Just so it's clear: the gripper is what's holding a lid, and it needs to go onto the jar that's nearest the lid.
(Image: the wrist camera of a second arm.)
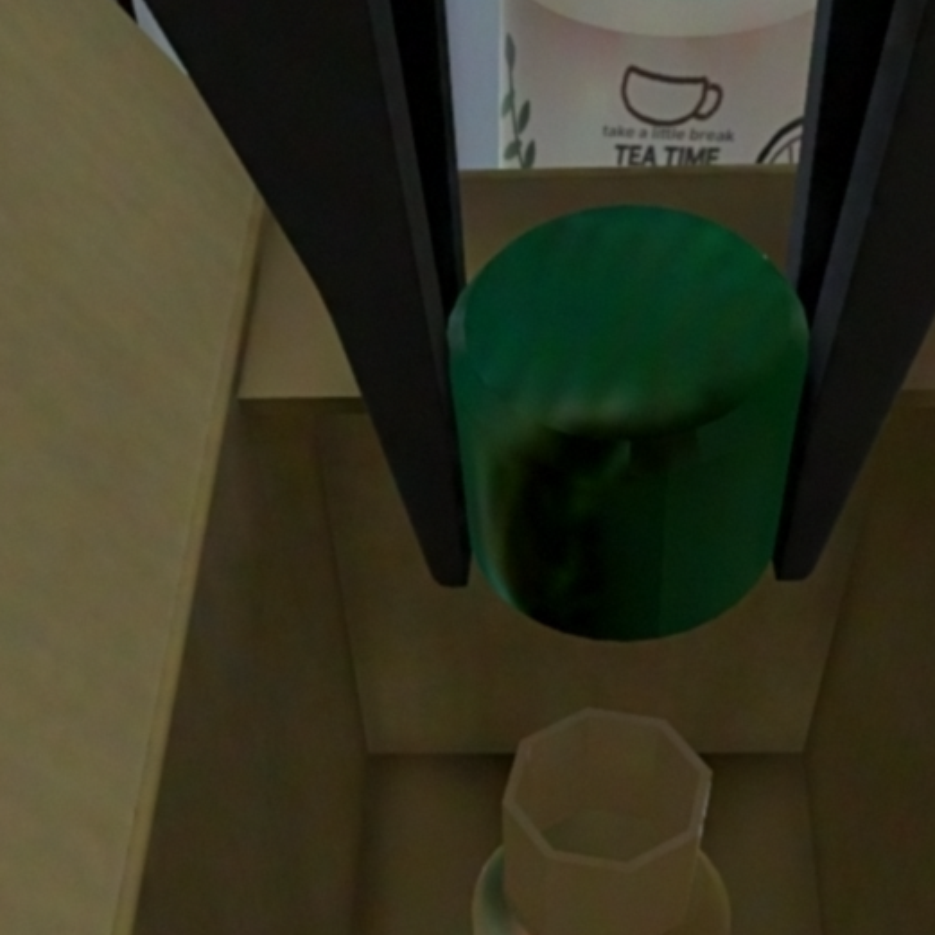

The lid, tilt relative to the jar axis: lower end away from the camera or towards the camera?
Away
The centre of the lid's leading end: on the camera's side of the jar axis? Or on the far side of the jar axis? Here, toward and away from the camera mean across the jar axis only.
Far side
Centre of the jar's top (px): (607, 786)
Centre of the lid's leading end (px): (622, 517)
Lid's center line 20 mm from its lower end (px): (629, 347)
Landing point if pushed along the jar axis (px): (605, 763)
